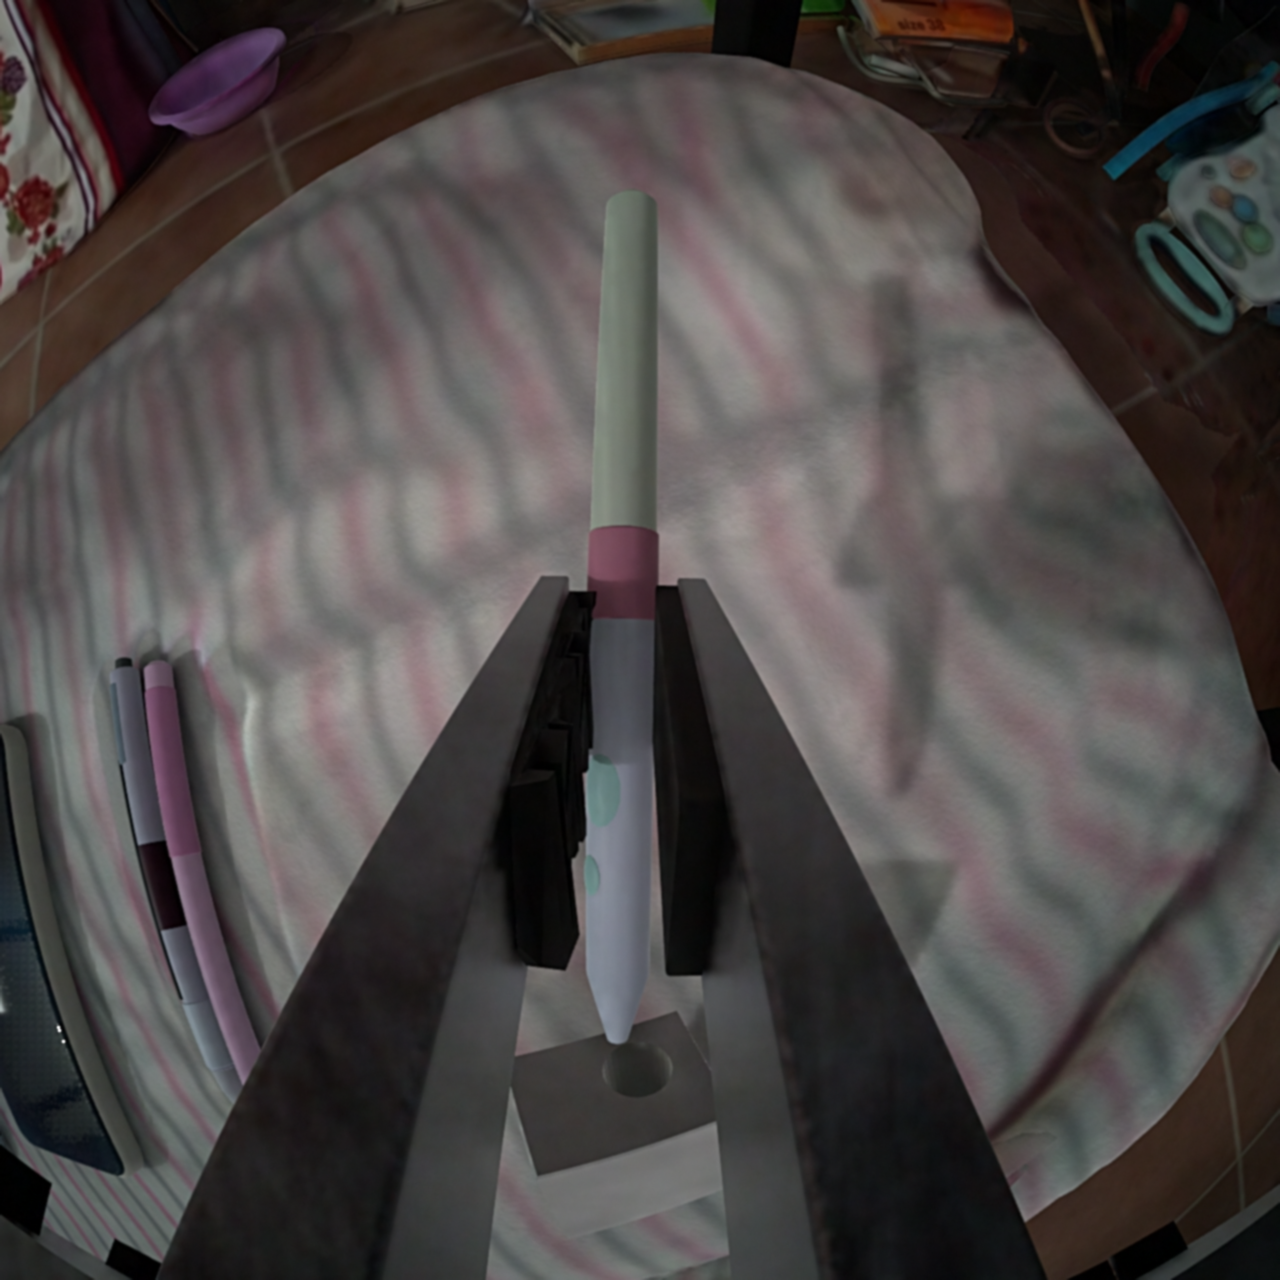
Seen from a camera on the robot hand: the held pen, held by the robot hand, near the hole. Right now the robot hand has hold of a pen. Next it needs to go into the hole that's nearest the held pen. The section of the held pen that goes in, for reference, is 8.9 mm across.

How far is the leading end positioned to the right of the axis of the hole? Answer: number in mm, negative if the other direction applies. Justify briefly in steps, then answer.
Leading end at (617, 1038), hole at (637, 1069)
Gap along the axis ≈ 13.2 mm
Pushed straight in, it lands at (624, 1080)
Its miss has a component of 14.8 px left
Scale that way ≈ 6.08 px/mm
Offset = 14.8 / 6.08 = 2.4 mm
Answer: -2.4
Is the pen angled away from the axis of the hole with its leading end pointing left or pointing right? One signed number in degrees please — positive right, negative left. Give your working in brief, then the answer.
Leading end at (617, 1038)
50 mm back along its center line: (620, 711)
If it were straight, that would be at (580, 760)
The difference has a component of 47.3 px right
At about 8.46 px/mm, that's 47.3 / 8.46 = 5.6 mm
Its back end leans asin(5.6 / 50) = 6° that way, so its leading end points left
Answer: -6
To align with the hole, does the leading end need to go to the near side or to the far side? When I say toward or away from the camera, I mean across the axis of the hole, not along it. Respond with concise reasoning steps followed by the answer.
Leading end at (617, 1038), hole at (637, 1069)
Gap along the axis ≈ 13.2 mm
Pushed straight in, it lands at (624, 1080)
Its miss has a component of 9.6 px to the near side
Scale that way ≈ 4.82 px/mm
Offset = 9.6 / 4.82 = 2.0 mm
Answer: far side
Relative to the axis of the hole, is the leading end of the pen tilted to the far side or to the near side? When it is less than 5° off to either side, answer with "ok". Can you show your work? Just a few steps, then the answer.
If it were straight, the pen would be seen about 35° from end-on
It's seen about 56° from end-on
Its back end leans 56 - 35 = 21° to the far side, so its leading end points to the near side
Answer: near side
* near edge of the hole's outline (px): (641, 1097)
